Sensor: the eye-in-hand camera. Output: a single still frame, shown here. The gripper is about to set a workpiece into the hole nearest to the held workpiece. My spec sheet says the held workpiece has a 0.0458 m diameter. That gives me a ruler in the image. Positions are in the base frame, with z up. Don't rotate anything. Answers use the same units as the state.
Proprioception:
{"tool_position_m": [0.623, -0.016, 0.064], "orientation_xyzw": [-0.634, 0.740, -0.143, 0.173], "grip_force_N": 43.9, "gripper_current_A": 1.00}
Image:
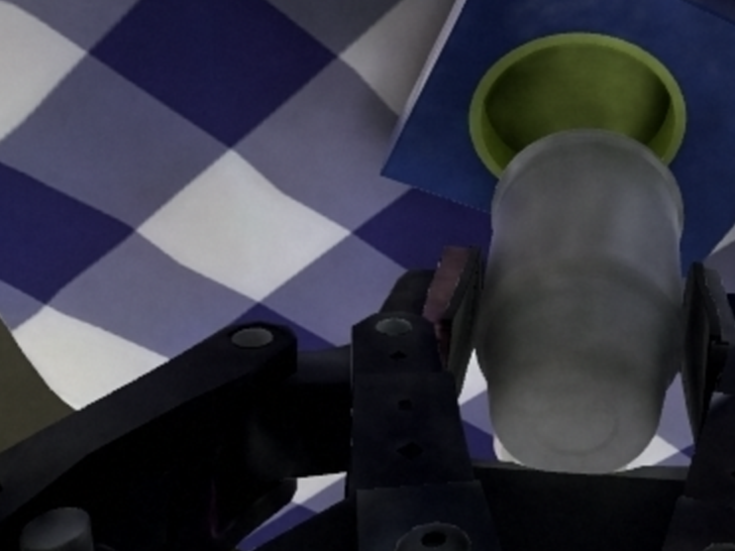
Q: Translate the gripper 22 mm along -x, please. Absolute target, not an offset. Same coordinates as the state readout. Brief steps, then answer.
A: Now at [0.623, -0.016, 0.064]
Move by [-0.022, 0.000, 0.000]
x: 0.623 - 0.022 = 0.601
y: -0.016 + 0.000 = -0.016
z: 0.064 + 0.000 = 0.064
So: [0.601, -0.016, 0.064]
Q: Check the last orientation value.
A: [-0.634, 0.740, -0.143, 0.173]
